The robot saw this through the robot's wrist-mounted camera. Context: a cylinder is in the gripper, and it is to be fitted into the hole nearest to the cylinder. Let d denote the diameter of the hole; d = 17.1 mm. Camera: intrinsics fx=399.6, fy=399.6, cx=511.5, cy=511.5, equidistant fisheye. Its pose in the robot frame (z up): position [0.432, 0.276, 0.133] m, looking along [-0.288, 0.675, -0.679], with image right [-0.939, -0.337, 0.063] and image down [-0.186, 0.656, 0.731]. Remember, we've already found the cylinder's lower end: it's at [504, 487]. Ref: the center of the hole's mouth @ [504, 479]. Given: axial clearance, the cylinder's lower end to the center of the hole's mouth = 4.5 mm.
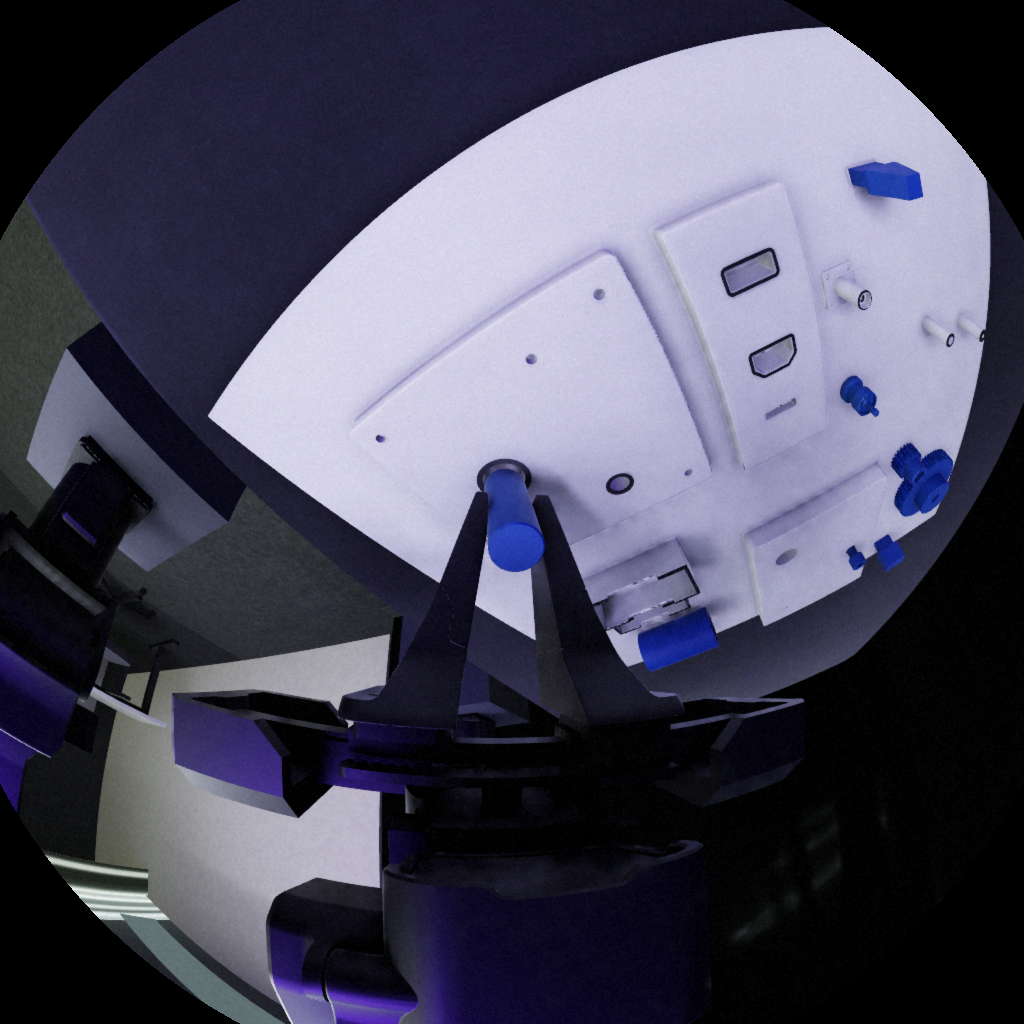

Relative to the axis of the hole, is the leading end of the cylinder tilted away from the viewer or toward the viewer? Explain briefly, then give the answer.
If it were straight, the cylinder would be seen about 44° from end-on
It's seen about 21° from end-on
Its rear end leans 44 - 21 = 23° toward the viewer, so its leading end points away from the viewer
Final answer: Away
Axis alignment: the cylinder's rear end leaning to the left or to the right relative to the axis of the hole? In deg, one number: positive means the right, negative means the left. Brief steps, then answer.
Leading end at [504, 487]
30 mm back along its center line: [511, 520]
If it were straight, that would be at [509, 548]
The difference has a component of 4.0 px to the right
At about 3.01 px/mm, that's 4.0 / 3.01 = 1.3 mm
Its rear end leans asin(1.3 / 30) = 2° that way, so its leading end points to the left
Final answer: 2
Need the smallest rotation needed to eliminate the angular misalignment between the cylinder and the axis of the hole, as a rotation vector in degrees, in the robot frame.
[-22, -6, 0]
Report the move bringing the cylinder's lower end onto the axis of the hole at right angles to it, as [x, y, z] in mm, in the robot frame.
[0.0, -0.1, 0.0]
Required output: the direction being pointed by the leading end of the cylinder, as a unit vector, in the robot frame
[-0.11, 0.38, -0.92]
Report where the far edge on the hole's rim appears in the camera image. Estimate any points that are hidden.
[505, 495]
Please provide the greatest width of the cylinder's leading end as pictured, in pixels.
41 px
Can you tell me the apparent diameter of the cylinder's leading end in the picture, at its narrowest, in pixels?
38 px
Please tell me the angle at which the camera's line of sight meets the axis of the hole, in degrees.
43°
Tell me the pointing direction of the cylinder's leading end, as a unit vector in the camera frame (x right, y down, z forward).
[-0.09, -0.40, 0.91]
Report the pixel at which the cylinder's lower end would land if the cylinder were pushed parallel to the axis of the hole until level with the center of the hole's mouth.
[504, 480]
